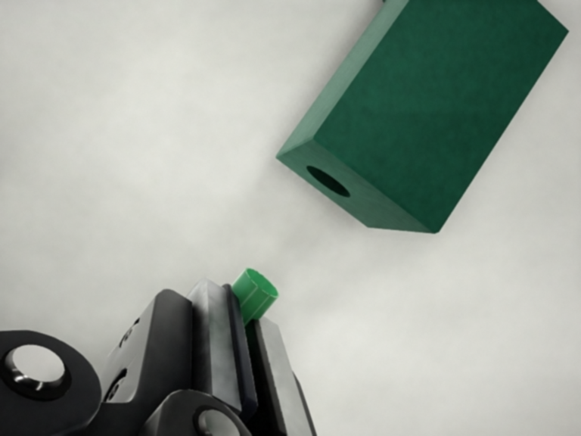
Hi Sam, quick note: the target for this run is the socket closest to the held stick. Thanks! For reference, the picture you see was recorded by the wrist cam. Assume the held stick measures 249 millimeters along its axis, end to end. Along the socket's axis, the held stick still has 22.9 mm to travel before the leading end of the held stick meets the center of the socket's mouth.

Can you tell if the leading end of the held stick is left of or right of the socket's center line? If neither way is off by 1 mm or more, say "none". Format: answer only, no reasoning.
none
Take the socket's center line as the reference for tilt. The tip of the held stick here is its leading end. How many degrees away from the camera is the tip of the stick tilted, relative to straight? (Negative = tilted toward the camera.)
-15°
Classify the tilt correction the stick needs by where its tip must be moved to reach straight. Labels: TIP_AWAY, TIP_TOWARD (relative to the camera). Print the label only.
TIP_AWAY
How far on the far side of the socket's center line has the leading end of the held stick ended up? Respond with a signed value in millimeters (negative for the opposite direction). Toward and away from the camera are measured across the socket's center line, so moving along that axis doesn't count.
-2.4
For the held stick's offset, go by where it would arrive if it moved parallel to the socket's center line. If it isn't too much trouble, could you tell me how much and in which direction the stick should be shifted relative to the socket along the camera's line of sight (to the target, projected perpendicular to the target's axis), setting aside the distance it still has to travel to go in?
2.4 mm away from the camera
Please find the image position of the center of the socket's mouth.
(328, 181)
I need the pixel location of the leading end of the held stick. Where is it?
(262, 282)
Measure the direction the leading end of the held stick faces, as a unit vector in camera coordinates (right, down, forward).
[0.64, -0.75, -0.14]
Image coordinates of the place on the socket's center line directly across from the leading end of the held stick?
(260, 280)
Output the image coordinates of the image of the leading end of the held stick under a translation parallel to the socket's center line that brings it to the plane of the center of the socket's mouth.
(332, 181)
